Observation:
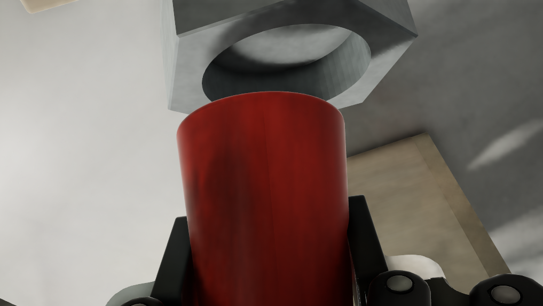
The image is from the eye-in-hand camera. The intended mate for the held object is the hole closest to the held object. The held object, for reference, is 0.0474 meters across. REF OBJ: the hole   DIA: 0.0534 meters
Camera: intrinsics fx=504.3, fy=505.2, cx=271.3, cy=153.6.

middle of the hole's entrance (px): (286, 75)
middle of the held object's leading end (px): (260, 128)
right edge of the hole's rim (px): (370, 59)
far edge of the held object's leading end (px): (268, 157)
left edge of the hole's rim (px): (203, 92)
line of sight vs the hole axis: 61 degrees
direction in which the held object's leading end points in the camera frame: [-0.09, -0.93, 0.36]
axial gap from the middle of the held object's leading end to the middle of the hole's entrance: 19.8 mm
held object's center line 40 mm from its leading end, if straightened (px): (285, 269)
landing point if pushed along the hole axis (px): (250, 68)
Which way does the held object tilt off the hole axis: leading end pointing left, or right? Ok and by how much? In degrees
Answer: right, 4 degrees
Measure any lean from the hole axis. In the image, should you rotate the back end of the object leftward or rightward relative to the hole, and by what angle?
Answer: Rightward, 4°
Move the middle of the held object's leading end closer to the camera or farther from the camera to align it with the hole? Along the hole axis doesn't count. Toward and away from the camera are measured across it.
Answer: farther
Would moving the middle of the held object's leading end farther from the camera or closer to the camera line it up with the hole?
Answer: farther
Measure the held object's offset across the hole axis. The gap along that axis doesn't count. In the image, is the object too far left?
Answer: Yes
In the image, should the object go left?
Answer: No
